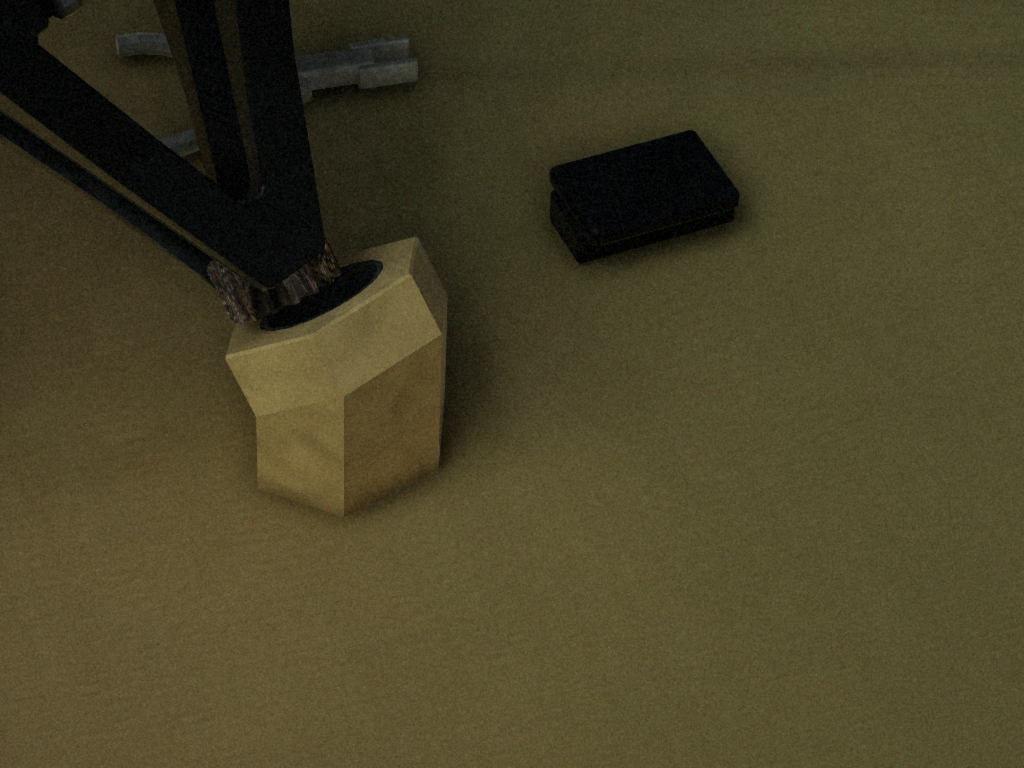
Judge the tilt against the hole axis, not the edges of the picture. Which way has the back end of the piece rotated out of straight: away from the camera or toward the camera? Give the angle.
Away from the camera, 5°

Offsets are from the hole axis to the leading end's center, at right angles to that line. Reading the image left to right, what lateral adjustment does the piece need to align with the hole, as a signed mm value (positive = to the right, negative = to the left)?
+5.4 mm

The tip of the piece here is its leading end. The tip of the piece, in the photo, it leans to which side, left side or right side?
left
